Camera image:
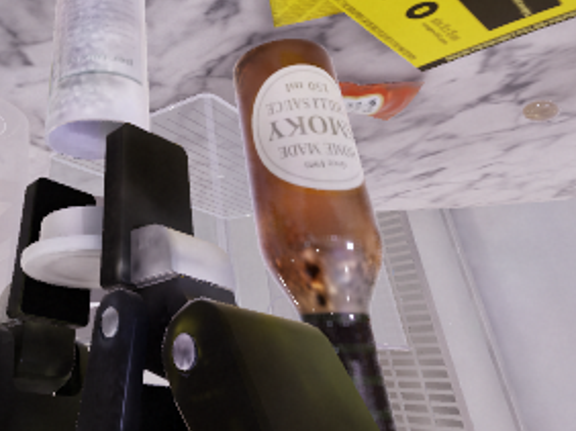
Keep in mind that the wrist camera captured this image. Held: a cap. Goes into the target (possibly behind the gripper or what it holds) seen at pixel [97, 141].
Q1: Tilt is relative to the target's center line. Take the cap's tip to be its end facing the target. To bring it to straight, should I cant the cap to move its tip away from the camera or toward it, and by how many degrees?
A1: Tip toward the camera, 6°

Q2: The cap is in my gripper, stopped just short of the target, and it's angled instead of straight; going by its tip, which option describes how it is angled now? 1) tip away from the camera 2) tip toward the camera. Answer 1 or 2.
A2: 1
